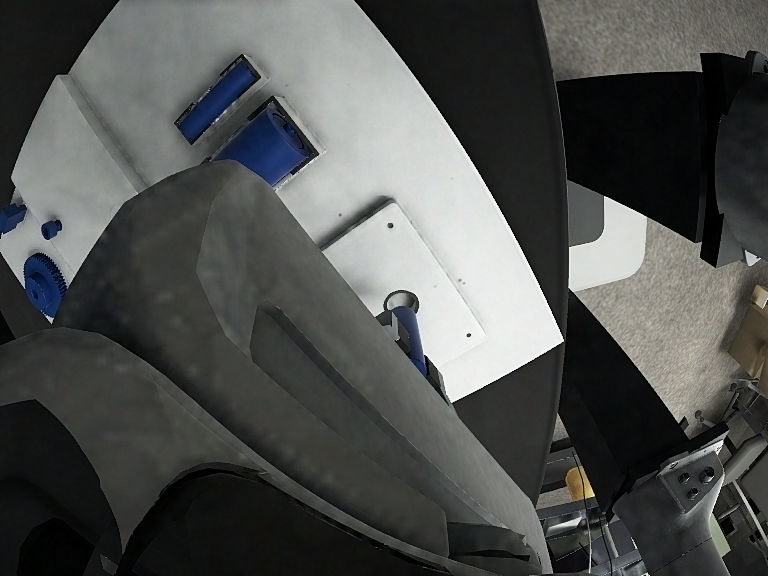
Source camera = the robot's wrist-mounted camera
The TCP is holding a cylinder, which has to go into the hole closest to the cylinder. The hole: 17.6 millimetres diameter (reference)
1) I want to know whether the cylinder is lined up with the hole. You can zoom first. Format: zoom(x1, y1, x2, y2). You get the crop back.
zoom(330, 270, 430, 370)
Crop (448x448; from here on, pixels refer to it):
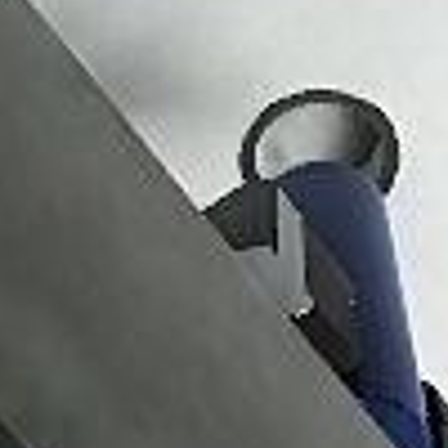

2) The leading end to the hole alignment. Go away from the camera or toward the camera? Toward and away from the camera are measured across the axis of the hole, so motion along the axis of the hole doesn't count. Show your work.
Leading end at (321, 218), hole at (320, 159)
Gap along the axis ≈ 21.9 mm
Pushed straight in, it lands at (313, 130)
Its miss has a component of 29.8 px toward the camera
Scale that way ≈ 6.38 px/mm
Offset = 29.8 / 6.38 = 4.7 mm
=> Away
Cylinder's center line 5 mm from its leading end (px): (323, 237)
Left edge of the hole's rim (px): (254, 165)
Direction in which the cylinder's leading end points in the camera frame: [-0.01, -0.39, 0.92]
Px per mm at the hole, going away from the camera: 6.3
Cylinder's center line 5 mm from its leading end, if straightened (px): (322, 240)
